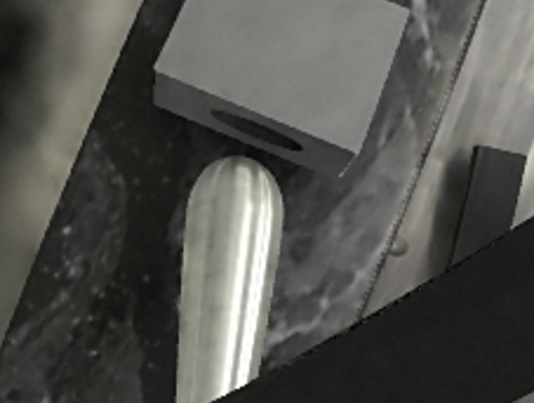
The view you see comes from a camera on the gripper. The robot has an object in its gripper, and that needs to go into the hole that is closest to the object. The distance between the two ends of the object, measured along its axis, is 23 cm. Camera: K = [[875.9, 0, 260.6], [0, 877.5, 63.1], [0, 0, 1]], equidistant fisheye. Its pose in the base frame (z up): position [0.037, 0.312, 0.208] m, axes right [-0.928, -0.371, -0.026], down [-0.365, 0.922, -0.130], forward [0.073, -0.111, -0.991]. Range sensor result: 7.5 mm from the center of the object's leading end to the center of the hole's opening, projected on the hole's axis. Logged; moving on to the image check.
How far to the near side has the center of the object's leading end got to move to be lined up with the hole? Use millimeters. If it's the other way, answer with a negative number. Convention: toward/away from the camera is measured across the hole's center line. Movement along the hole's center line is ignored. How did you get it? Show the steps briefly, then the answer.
Leading end at [241, 156], hole at [256, 130]
Gap along the axis ≈ 7.5 mm
Pushed straight in, it lands at [254, 126]
Its miss has a component of 3.1 px to the near side
Scale that way ≈ 1.45 px/mm
Offset = 3.1 / 1.45 = 2.1 mm
=> -2.1

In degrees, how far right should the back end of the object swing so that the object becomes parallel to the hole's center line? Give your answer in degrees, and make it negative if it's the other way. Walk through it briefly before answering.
Leading end at [241, 156]
30 mm back along its center line: [227, 289]
If it were straight, that would be at [187, 284]
The difference has a component of 37.9 px right
At about 4.89 px/mm, that's 37.9 / 4.89 = 7.8 mm
Its back end leans asin(7.8 / 30) = 15° that way, so its leading end points left
=> -15

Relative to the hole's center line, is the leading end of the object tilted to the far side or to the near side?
Far side

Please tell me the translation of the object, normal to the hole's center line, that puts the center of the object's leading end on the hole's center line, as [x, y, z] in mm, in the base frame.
[-0.6, 0.6, -2.1]

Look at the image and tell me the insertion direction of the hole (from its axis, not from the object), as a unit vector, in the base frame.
[0.00, -0.96, -0.28]

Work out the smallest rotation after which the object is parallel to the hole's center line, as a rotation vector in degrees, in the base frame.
[-9, 4, -15]

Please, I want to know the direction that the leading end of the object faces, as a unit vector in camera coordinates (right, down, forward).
[0.09, -0.85, 0.52]
